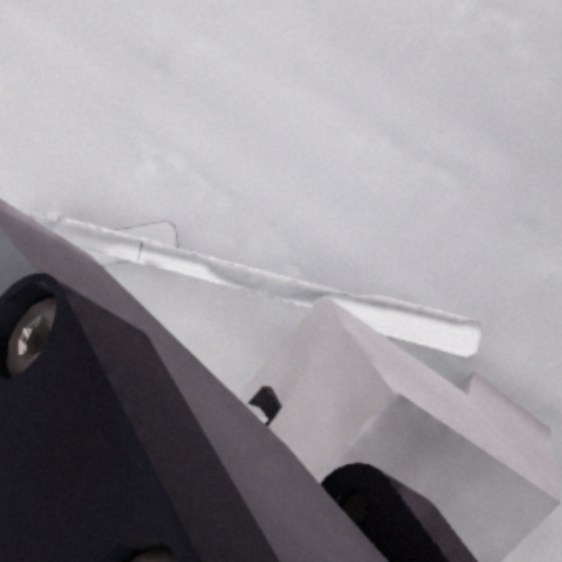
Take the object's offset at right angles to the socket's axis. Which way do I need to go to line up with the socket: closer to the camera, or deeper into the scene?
Deeper into the scene.
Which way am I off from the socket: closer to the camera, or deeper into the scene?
Closer to the camera.
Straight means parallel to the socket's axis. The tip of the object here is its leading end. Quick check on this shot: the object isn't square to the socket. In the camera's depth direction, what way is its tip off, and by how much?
Away from the camera, 21.9°
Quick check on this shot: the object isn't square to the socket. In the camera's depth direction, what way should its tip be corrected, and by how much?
Toward the camera, 21.9°
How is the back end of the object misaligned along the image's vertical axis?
Tilted down
